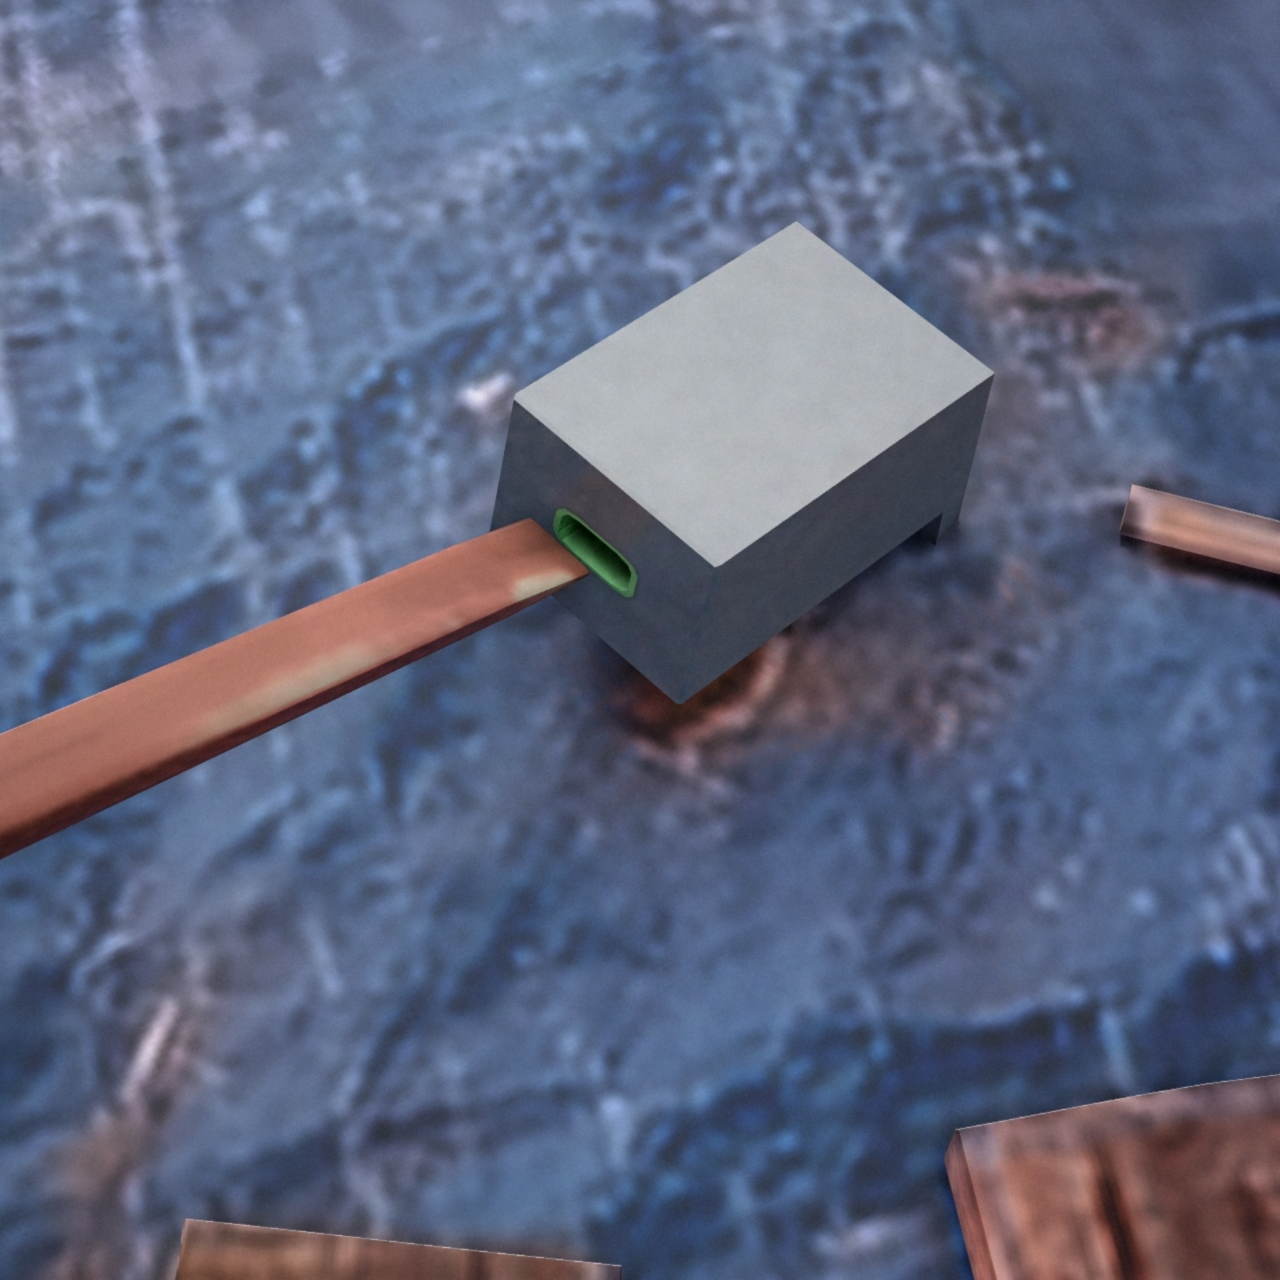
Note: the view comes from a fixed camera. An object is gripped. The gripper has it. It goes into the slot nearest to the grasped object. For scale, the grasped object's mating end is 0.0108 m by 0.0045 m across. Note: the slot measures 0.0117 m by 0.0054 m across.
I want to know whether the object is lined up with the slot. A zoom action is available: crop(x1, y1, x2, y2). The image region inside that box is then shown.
crop(290, 350, 660, 720)
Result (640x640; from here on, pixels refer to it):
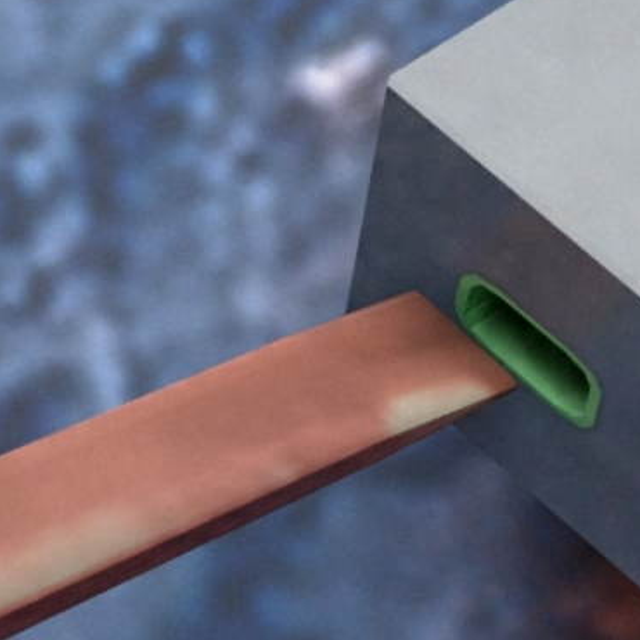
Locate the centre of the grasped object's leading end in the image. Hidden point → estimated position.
(465, 339)
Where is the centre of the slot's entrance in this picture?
(526, 349)
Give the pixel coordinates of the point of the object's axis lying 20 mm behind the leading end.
(266, 427)
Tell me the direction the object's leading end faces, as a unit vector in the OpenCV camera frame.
[0.63, -0.31, 0.71]
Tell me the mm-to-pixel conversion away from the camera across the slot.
8.0
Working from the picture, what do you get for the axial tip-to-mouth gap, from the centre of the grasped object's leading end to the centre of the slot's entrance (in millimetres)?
2
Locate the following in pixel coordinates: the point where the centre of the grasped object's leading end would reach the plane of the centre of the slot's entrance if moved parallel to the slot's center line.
(489, 323)
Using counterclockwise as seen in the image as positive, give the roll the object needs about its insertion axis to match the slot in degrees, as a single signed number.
2
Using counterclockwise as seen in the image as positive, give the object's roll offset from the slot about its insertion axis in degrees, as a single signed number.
-2
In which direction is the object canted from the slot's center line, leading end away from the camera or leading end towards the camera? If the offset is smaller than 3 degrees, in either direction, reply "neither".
Away
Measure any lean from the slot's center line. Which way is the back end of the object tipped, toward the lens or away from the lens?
Toward the lens
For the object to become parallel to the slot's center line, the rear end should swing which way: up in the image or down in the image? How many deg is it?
7 degrees down
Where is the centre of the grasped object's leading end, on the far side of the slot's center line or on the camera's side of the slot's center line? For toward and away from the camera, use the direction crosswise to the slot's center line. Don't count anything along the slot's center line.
Far side
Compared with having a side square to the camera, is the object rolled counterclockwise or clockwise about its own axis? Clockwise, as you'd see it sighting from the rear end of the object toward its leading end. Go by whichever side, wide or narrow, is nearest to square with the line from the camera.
Counterclockwise
